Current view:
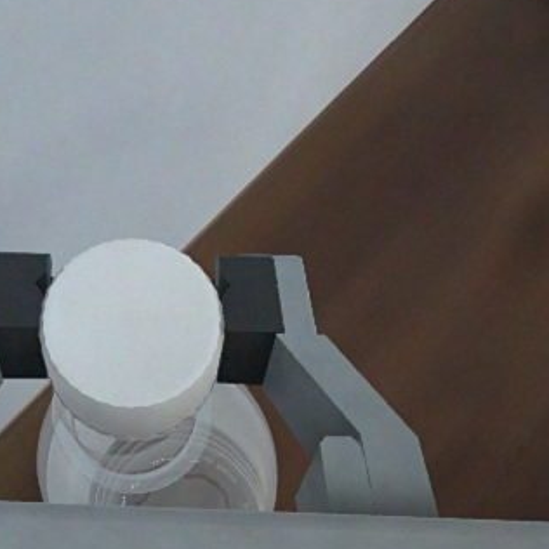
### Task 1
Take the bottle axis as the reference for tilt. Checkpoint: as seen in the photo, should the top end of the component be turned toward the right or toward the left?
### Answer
left

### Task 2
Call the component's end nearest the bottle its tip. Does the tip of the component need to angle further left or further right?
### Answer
Further right

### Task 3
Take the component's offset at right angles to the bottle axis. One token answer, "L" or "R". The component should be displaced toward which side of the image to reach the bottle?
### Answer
L

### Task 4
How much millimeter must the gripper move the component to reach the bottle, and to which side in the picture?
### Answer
4 mm to the left

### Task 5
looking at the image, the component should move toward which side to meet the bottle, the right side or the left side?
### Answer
the left side

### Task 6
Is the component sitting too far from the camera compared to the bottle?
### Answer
Yes

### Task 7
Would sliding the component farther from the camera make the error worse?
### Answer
Yes

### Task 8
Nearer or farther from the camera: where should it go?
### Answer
nearer

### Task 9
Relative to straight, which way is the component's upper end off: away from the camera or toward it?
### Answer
Its upper end is off toward the camera.

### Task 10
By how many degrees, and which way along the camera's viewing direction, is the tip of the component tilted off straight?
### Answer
3° away from the camera
